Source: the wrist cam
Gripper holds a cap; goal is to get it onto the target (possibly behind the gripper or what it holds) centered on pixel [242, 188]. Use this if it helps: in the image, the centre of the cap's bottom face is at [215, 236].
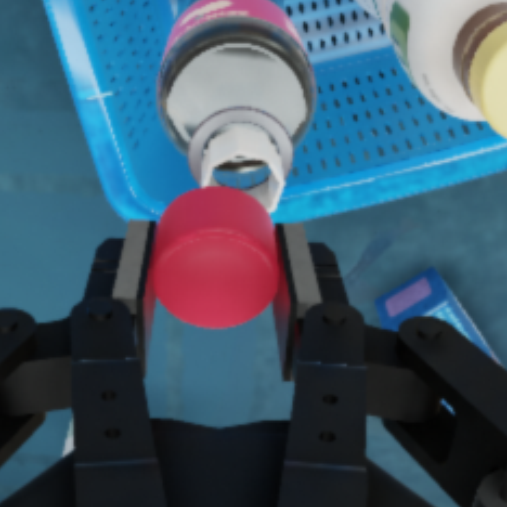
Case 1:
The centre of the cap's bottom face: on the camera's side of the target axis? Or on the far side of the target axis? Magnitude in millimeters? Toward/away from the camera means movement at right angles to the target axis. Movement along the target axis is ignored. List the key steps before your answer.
Leading end at [215, 236], target at [242, 188]
Gap along the axis ≈ 32.4 mm
Pushed straight on, it lands at [215, 179]
Its miss has a component of 9.4 px towards the camera
Scale that way ≈ 2.99 px/mm
Offset = 9.4 / 2.99 = 3.1 mm
=> Camera's side, 3.1 mm
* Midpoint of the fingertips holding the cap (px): [214, 266]
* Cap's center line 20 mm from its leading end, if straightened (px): [215, 280]
